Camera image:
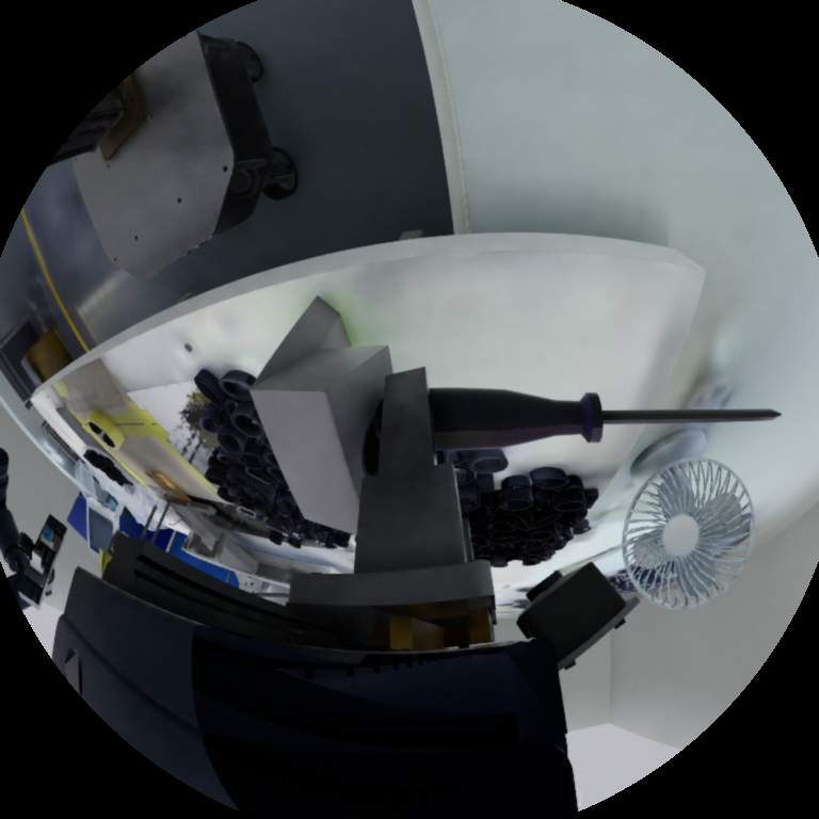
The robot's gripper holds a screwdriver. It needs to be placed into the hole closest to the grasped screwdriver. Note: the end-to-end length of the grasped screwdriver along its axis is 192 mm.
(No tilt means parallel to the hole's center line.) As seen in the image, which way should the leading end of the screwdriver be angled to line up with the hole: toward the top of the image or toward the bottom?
top
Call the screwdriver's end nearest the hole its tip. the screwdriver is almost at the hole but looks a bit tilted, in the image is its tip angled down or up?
its tip is angled down.
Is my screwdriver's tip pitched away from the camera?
Yes.
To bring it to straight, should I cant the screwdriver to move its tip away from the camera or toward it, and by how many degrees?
Tip toward the camera, 2°
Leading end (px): (385, 419)
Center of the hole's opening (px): (381, 446)
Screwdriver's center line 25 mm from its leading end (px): (438, 419)
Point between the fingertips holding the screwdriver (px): (417, 406)
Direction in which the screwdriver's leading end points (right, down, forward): [-0.92, 0.01, 0.40]
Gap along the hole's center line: 1.3 mm
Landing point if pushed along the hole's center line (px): (382, 419)
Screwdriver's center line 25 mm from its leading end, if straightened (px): (438, 423)
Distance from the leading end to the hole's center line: 12.5 mm
